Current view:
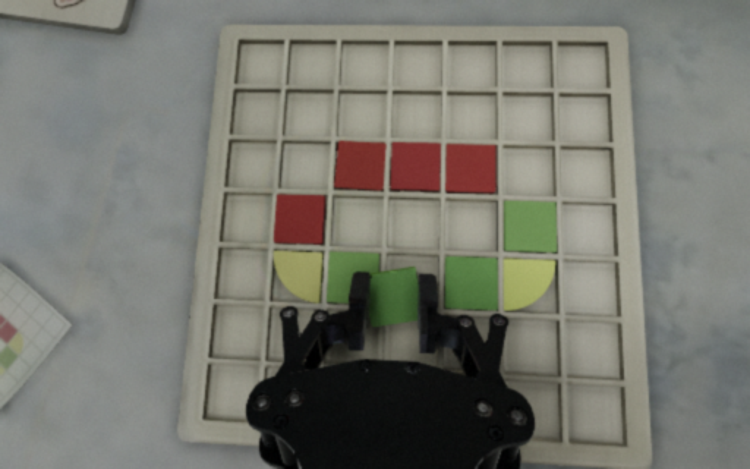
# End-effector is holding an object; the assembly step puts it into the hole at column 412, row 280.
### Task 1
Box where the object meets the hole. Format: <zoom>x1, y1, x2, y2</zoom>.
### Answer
<zoom>300, 190, 460, 350</zoom>
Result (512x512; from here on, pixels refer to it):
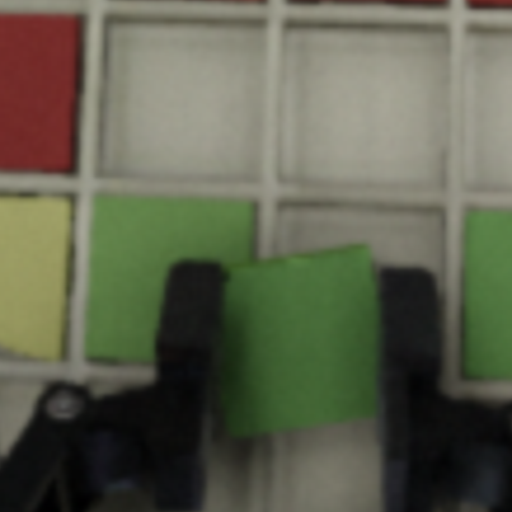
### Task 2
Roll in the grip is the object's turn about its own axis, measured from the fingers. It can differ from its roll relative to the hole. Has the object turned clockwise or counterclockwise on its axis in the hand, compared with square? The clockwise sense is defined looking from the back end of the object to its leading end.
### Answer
counterclockwise
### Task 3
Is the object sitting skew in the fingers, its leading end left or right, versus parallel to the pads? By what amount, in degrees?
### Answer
Can't tell exactly from this view: somewhere between 27° left and 18° right. I'd look again from closer, or from another side.
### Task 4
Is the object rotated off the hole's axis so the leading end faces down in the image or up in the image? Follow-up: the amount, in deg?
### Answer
Can't tell exactly from this view: somewhere between 53° up and 8° up. A closer look or another angle would help.
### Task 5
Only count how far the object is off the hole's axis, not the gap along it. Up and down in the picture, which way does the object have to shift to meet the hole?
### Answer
Up
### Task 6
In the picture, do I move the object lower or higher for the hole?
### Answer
Move it higher in the picture.
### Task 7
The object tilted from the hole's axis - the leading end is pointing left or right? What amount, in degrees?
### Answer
Hard to tell from this view: somewhere between 18° left and 27° right. A closer look or another angle would help.
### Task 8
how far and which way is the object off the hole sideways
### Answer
9.4 mm left
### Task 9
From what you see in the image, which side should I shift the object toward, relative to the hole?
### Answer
The right
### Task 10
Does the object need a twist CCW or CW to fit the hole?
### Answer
It needs a 12° twist CW.
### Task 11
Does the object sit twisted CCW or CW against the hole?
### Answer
It sits twisted 12° CCW.
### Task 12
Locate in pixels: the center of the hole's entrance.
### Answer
[359, 289]
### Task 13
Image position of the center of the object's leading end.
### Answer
[299, 337]
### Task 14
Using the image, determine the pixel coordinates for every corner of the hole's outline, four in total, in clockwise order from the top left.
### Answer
[277, 201], [446, 207], [443, 380], [270, 372]
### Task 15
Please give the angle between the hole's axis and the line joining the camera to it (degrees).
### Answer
3
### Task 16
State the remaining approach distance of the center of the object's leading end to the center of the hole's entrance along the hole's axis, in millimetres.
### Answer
Can't tell exactly when looking along the axis: about 0 to 18 mm. A look from the side would settle it.
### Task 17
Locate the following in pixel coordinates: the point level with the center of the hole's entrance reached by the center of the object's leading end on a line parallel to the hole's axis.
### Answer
[299, 336]
